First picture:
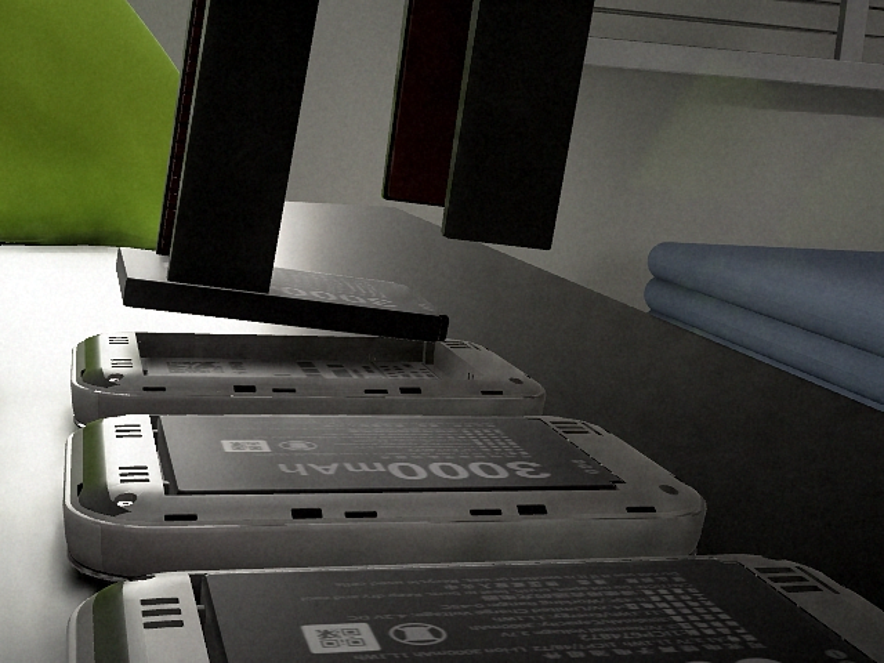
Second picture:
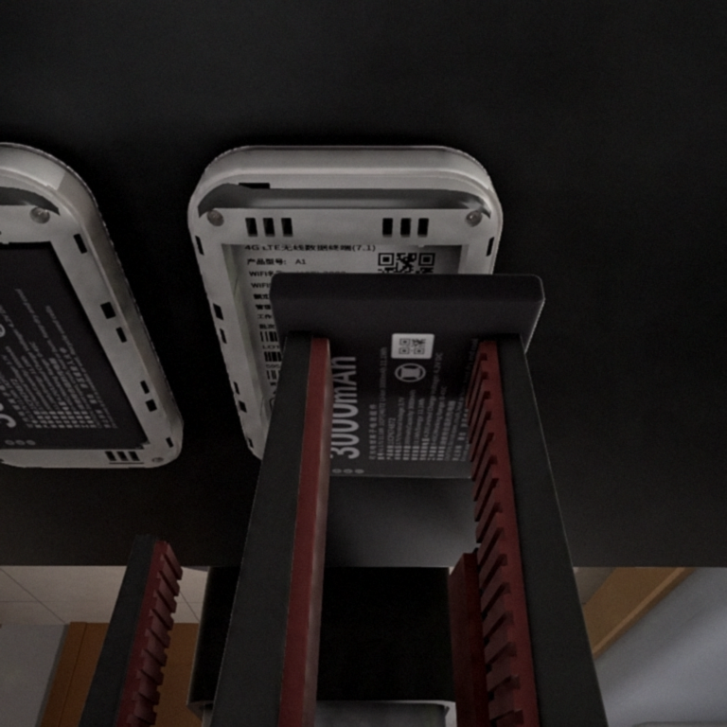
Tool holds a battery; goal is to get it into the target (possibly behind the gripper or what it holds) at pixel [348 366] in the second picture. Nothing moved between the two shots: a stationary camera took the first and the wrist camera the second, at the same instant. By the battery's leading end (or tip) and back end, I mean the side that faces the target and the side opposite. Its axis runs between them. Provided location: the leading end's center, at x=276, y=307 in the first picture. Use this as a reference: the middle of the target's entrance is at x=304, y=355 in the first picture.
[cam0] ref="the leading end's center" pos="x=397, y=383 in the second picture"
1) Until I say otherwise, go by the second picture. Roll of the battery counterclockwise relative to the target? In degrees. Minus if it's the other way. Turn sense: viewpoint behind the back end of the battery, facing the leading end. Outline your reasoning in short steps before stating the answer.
Across its leading end, its midline runs from x=292, y=382 to x=503, y=385
Matched to the target, that would run from x=292, y=381 to x=503, y=385
So it's rolled about 1° counterclockwise
Answer: +1
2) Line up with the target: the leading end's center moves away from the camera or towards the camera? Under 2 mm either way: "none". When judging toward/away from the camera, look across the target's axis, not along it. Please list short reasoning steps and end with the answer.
The second picture: leading end at x=397, y=383, target at x=348, y=366
The first picture: leading end at x=276, y=307, target at x=304, y=355
Let g be the gap along the axis, d the offset away from the second picture's camera, and s the offset to the right in the second picture
s ≈ 11.8 mm
In the second picture it looks 3.8 mm out along the axis: 0.78 g + 0.63 d - 0.03 s = 3.8
In the first picture it looks -7.6 mm across the axis (right is positive): 0.98 d - 0.19 s = -7.6
Solving: g = 9.7 mm, d = -5.5 mm
Answer: Away
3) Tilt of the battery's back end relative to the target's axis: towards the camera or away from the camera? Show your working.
Leading end at x=397, y=383
10 mm back along its center line: x=398, y=422
If it were straight, that would be at x=399, y=419
The difference has a component of 2.4 px away from the camera
At about 2.54 px/mm, that's 2.4 / 2.54 = 0.9 mm
Its back end leans asin(0.9 / 10) = 5° that way, so its leading end points towards the camera
Answer: Away
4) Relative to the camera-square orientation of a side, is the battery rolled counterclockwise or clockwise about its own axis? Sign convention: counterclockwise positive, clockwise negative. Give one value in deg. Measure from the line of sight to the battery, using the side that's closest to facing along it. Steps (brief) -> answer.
Across its leading end, its midline runs from x=292, y=382 to x=503, y=385
Square to the camera, that would run from x=293, y=384 to x=504, y=382
So it's rolled about 2° clockwise
Answer: -2
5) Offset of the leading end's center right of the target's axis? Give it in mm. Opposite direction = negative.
+11.8
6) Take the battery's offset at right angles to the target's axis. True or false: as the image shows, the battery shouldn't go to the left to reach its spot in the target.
False
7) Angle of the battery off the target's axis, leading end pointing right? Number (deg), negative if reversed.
+1
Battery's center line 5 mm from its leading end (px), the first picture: x=279, y=287
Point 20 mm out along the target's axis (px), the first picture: x=308, y=273
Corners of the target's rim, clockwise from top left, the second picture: x=218, y=241, x=471, y=241, x=435, y=449, x=266, y=449
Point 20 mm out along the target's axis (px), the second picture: x=346, y=434
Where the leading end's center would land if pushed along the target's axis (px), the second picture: x=396, y=351
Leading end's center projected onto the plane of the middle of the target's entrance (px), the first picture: x=274, y=345
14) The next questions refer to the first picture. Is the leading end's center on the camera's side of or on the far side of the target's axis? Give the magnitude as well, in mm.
10.6 mm to the far side
